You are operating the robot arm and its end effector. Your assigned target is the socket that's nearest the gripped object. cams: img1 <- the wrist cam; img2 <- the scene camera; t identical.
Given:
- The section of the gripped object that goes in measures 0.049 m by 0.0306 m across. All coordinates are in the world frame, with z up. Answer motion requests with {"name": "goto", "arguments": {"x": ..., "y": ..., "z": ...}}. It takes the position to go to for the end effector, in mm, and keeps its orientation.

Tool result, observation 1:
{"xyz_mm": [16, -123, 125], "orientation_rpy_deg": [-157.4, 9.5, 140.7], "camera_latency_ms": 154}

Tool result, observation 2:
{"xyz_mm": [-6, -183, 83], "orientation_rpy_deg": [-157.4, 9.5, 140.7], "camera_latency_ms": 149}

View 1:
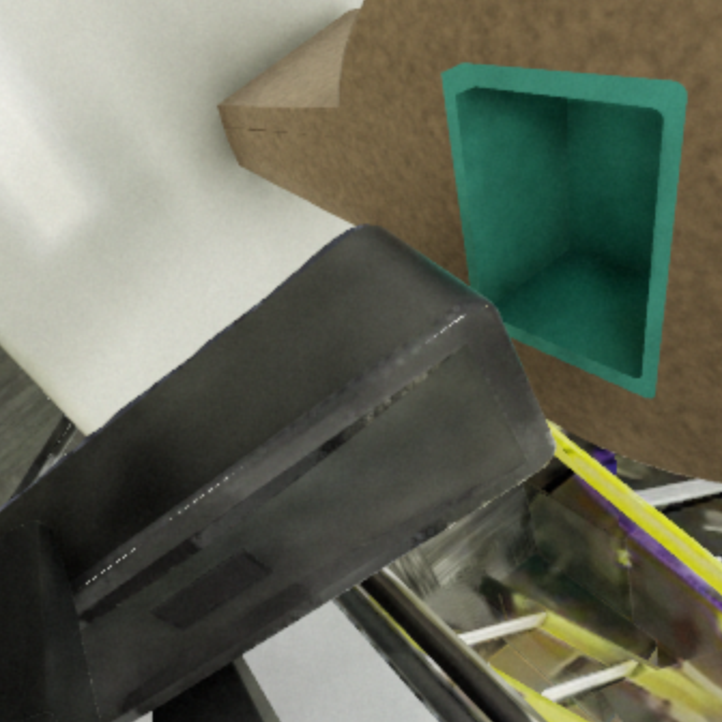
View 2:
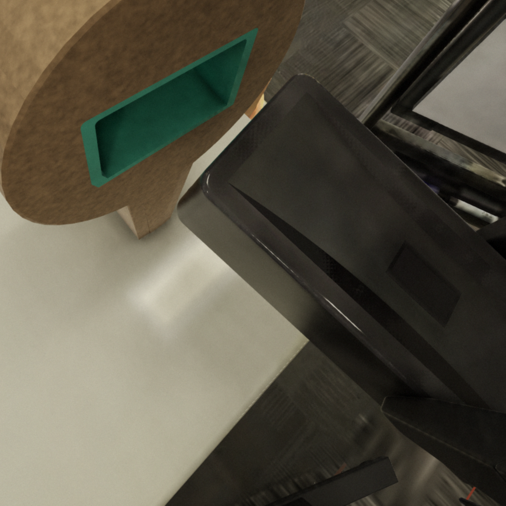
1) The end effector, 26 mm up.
{"name": "goto", "arguments": {"x": -6, "y": -183, "z": 109}}
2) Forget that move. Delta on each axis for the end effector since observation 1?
[-22, -60, -42]
